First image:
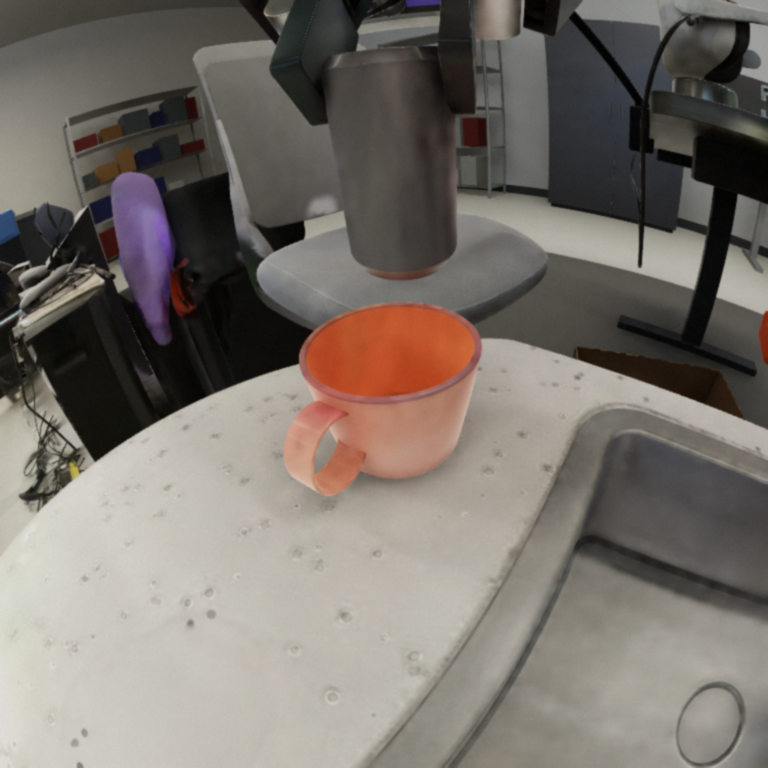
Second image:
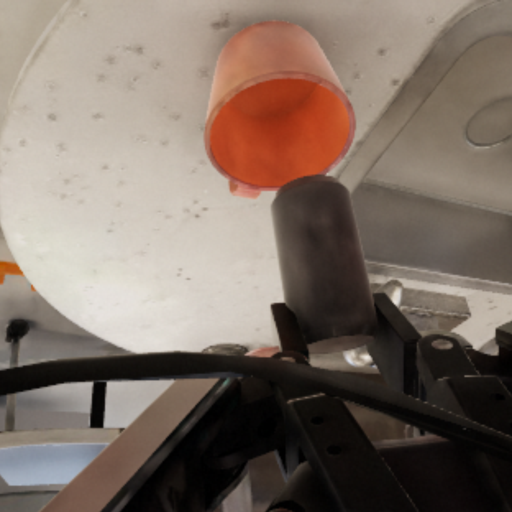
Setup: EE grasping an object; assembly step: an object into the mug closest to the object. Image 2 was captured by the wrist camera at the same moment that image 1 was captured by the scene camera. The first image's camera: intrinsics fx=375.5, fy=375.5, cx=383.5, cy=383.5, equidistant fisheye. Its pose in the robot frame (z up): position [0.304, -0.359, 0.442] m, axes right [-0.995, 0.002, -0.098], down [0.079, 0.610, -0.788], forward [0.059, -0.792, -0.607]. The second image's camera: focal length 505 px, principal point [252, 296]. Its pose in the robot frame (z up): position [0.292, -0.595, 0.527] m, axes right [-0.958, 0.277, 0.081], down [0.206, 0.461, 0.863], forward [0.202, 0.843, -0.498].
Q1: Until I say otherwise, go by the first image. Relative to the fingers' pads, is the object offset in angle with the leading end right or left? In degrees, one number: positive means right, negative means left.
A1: -1
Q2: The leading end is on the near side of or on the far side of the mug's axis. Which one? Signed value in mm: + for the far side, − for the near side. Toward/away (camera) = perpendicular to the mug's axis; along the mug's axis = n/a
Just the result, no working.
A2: -1.4
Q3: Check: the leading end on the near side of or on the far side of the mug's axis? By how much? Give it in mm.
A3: 1.4 mm to the near side
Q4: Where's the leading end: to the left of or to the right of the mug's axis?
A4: Right
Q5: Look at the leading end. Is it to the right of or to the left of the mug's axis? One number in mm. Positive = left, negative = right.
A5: -6.7
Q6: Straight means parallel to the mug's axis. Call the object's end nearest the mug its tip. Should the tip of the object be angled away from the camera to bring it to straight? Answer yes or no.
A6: no
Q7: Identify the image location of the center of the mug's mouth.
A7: [389, 341]
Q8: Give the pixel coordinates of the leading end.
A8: [404, 256]
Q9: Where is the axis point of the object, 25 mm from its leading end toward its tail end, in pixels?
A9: [396, 169]
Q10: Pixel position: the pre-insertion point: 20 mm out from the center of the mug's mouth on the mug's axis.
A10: [382, 281]
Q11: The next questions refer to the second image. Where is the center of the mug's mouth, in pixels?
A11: [280, 140]
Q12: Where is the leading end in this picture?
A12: [308, 193]
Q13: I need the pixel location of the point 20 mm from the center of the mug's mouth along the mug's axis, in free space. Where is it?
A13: [286, 180]
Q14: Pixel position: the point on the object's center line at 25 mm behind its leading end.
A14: [320, 258]
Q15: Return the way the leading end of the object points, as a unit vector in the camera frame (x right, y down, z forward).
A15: [-0.13, -0.94, 0.32]
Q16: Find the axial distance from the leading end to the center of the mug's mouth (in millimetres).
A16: 27.3
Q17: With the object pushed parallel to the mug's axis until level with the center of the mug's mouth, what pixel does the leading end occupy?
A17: [298, 137]
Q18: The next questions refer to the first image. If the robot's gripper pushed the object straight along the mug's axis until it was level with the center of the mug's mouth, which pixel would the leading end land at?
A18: [411, 341]
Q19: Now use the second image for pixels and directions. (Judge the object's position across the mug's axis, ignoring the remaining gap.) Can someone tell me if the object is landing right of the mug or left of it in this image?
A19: It's landing right of it.
